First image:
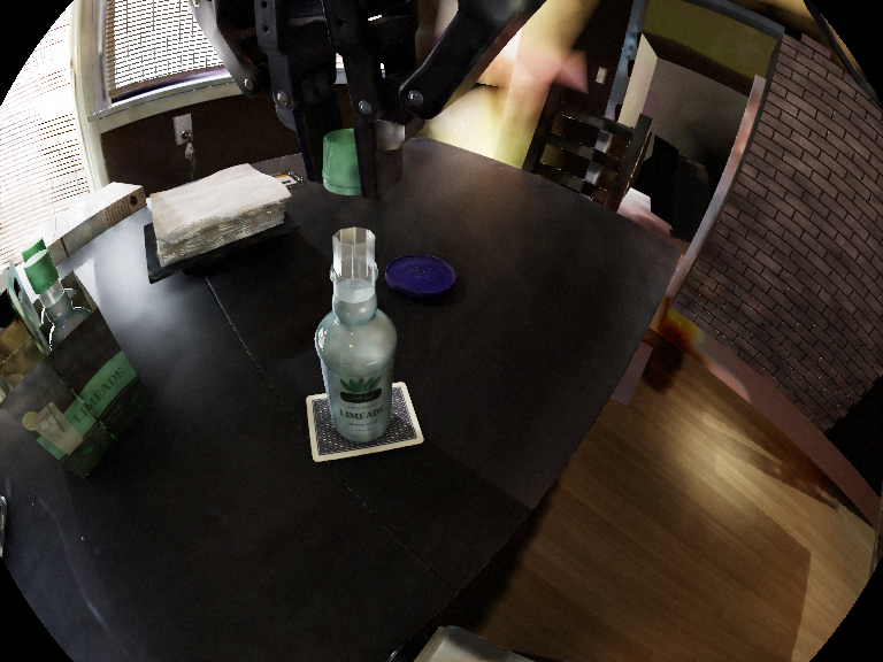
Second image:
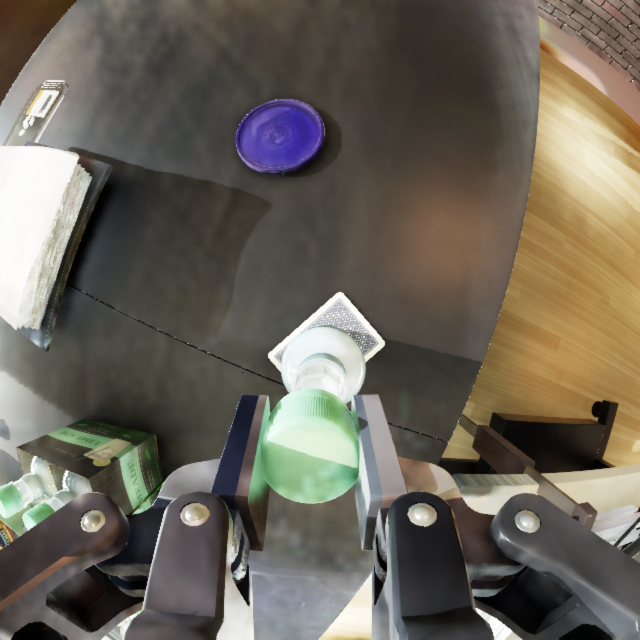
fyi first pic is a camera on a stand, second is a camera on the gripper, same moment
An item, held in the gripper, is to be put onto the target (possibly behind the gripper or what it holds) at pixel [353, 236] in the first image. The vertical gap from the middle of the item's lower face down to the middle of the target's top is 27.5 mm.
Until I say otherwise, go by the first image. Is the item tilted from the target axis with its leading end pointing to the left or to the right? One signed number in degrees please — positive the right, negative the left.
0
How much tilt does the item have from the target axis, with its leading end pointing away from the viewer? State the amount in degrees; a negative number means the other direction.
6
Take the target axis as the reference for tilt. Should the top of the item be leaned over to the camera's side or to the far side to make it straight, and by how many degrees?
To the far side, 6 degrees.
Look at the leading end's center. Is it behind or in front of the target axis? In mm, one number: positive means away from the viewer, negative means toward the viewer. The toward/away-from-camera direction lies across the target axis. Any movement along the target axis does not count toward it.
-0.9
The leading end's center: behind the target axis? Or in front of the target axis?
in front
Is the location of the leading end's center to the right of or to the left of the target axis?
left
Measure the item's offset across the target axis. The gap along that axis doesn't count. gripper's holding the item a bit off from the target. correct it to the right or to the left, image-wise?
to the right
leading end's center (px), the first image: x=351, y=183
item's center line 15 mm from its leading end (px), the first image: x=352, y=151
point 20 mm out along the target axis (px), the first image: x=354, y=197
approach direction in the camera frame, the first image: [-0.14, 0.73, 0.67]
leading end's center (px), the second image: x=311, y=426
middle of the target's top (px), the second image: x=317, y=398
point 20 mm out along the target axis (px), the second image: x=314, y=414
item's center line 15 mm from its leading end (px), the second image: x=310, y=450
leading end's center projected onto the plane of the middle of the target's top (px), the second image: x=316, y=402
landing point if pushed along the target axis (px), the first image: x=351, y=237
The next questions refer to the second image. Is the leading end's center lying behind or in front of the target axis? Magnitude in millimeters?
1.6 mm behind
